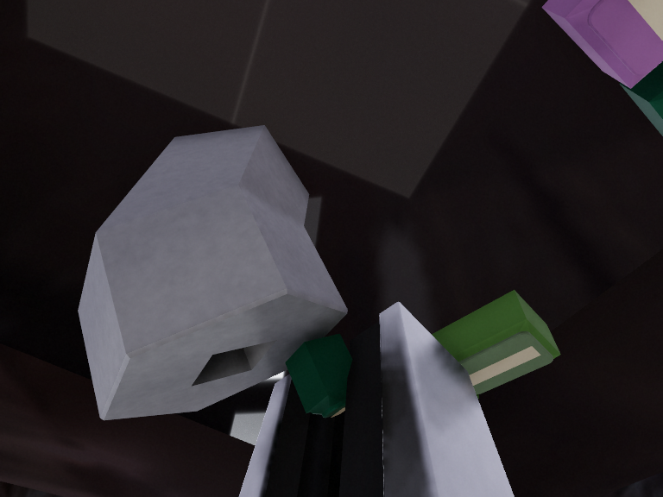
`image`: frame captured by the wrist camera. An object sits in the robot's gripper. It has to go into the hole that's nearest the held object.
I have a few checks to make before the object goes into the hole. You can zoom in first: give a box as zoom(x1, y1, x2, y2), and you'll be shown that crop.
zoom(140, 97, 540, 497)
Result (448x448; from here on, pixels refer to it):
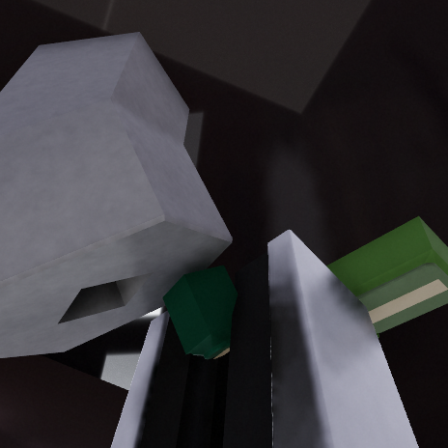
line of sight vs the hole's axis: 72 degrees
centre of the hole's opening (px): (105, 298)
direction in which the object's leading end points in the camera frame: [-0.42, -0.79, 0.44]
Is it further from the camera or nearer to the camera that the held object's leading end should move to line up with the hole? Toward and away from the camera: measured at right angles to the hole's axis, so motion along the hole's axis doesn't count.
nearer
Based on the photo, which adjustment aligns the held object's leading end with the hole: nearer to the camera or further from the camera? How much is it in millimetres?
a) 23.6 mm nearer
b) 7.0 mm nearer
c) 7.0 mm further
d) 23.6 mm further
b
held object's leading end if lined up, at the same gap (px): (108, 305)
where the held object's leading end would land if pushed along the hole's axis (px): (190, 274)
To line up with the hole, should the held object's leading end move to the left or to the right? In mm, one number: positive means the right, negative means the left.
-12.9
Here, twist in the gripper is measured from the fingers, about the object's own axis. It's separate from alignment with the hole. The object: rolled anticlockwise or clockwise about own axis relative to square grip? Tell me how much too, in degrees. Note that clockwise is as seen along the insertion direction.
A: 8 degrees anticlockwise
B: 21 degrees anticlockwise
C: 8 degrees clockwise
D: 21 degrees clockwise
B
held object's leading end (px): (193, 281)
